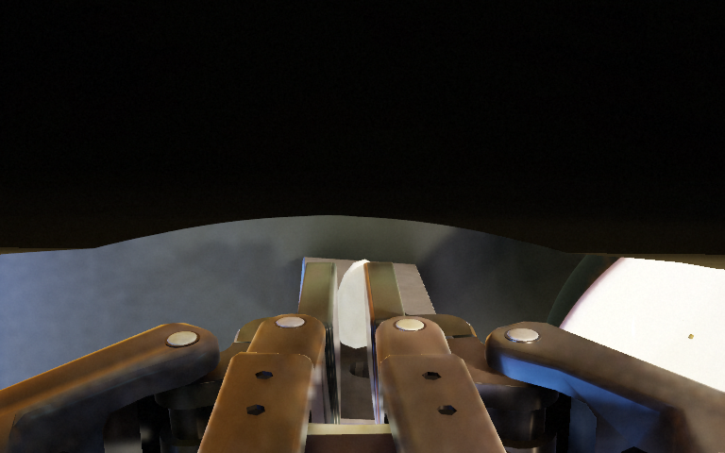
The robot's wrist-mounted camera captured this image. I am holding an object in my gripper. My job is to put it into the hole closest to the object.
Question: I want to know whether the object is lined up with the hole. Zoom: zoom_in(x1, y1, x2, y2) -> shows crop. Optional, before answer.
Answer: zoom_in(250, 213, 490, 453)
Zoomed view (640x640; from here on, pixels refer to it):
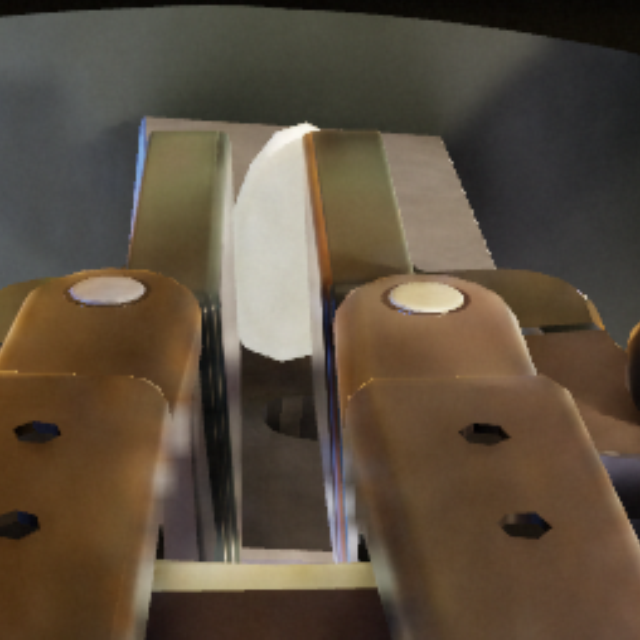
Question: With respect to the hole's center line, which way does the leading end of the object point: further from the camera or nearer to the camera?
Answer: nearer
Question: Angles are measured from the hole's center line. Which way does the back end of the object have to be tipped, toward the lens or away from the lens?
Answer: Toward the lens
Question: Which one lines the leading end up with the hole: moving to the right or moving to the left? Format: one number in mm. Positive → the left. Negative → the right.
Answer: -7
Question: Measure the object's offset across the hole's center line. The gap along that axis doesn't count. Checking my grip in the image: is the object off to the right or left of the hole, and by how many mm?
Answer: Left, 7 mm
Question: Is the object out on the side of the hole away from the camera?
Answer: Yes
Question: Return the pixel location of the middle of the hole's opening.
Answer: [360, 420]
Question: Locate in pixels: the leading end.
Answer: [280, 360]
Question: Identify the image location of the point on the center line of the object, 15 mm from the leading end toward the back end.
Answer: [298, 190]
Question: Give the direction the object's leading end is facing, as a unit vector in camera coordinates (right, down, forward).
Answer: [-0.10, 0.98, 0.19]
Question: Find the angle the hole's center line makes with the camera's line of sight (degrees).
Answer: 62
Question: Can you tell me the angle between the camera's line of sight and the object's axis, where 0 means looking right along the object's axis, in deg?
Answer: 71
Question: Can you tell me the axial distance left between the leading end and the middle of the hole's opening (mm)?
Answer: 3
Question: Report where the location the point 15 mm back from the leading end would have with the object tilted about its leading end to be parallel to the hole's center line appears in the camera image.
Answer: [299, 198]
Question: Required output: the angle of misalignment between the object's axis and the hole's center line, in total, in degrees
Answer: 7
